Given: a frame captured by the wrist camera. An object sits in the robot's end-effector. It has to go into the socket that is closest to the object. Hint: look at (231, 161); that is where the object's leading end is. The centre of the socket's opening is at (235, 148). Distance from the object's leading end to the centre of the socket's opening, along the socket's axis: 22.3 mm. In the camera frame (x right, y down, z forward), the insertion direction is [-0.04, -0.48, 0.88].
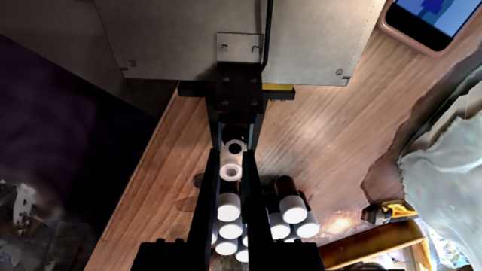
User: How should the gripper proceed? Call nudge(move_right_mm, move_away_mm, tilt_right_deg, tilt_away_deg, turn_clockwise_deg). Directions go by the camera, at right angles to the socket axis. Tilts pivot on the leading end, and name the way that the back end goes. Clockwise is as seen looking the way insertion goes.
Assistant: nudge(3.0, 2.5, 1, -4, 0)
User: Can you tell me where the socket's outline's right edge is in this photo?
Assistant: (241, 148)
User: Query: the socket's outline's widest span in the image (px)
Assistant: 13 px
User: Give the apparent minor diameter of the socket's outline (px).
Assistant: 10 px
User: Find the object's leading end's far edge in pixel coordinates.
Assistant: (231, 166)
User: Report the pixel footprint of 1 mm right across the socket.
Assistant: 1.1
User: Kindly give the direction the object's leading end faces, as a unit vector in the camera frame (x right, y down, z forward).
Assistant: [-0.03, -0.53, 0.85]
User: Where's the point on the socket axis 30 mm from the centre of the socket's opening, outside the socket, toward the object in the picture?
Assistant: (235, 170)
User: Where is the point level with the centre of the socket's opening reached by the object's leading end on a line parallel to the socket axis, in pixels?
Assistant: (231, 146)
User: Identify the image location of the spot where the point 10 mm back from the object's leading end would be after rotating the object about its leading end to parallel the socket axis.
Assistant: (231, 169)
